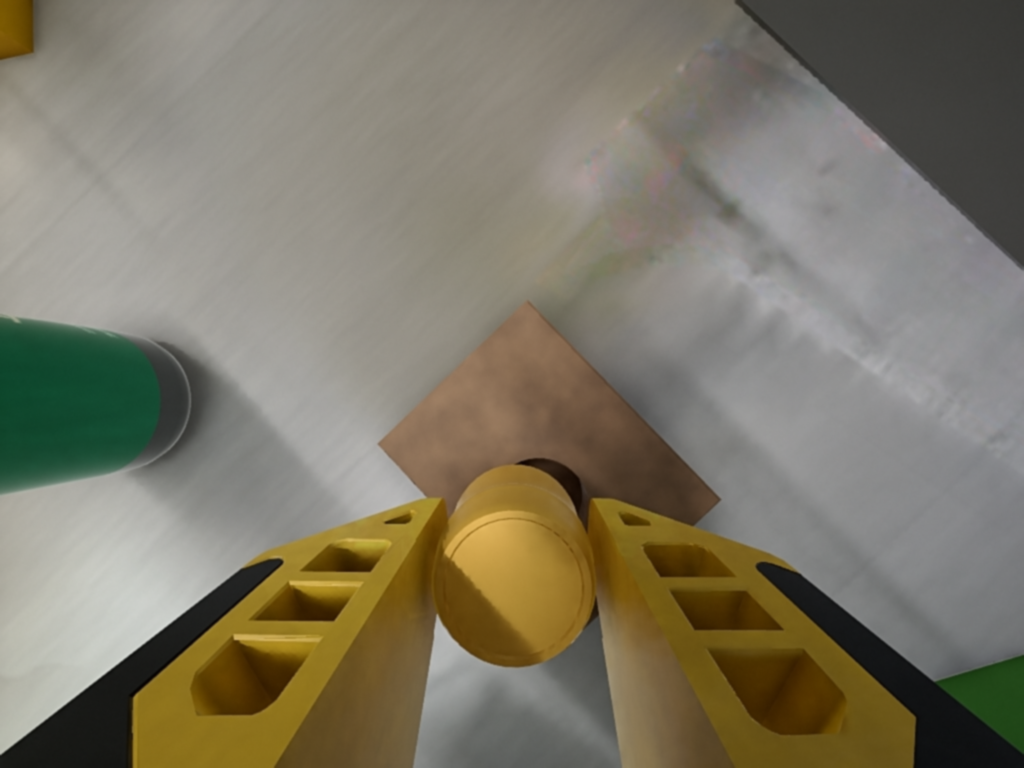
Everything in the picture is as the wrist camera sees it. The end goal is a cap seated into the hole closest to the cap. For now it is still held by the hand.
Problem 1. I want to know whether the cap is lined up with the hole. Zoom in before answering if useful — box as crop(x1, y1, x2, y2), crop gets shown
crop(430, 360, 700, 630)
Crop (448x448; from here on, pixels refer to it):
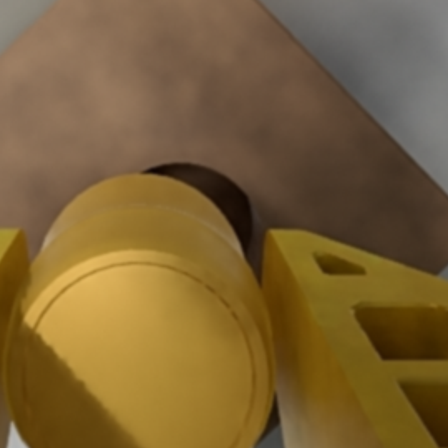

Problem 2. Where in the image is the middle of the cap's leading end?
(141, 274)

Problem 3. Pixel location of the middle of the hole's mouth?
(180, 246)

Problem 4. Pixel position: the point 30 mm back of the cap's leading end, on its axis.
(138, 363)

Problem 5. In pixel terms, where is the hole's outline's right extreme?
(265, 247)

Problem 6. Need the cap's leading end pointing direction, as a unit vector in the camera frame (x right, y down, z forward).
[0.02, 0.01, 1.00]

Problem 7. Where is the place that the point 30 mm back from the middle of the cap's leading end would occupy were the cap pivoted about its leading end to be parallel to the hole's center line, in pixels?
(133, 358)

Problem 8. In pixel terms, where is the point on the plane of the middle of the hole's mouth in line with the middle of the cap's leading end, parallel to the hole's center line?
(147, 218)

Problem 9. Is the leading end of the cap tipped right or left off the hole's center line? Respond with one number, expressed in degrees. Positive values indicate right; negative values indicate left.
-1

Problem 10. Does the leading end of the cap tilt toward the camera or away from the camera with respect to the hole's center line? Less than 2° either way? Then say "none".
none

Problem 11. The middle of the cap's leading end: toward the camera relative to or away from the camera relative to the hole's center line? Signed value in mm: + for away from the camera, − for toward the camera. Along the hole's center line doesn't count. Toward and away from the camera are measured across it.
-6

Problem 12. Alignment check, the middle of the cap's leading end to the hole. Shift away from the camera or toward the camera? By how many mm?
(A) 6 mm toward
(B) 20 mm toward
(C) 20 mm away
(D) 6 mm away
D

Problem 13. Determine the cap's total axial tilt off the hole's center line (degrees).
2°
